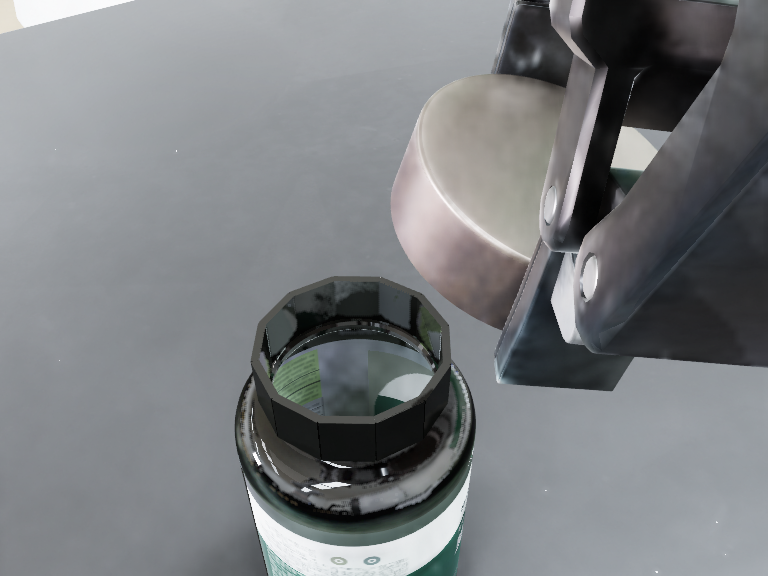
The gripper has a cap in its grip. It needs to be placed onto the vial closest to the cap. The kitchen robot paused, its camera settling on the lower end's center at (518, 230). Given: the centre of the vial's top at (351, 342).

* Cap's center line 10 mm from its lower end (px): (539, 196)
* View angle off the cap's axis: 50 degrees
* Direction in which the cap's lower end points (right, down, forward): [-0.27, 0.61, 0.75]
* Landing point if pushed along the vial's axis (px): (500, 349)
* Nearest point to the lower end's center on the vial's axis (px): (345, 224)

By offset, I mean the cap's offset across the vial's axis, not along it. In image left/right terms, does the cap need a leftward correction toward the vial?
Yes

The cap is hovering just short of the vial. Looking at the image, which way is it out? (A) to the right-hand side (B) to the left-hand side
A

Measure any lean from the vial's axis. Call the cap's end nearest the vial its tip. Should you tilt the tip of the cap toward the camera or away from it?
toward

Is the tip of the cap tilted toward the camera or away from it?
away

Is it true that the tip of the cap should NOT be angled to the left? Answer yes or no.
yes
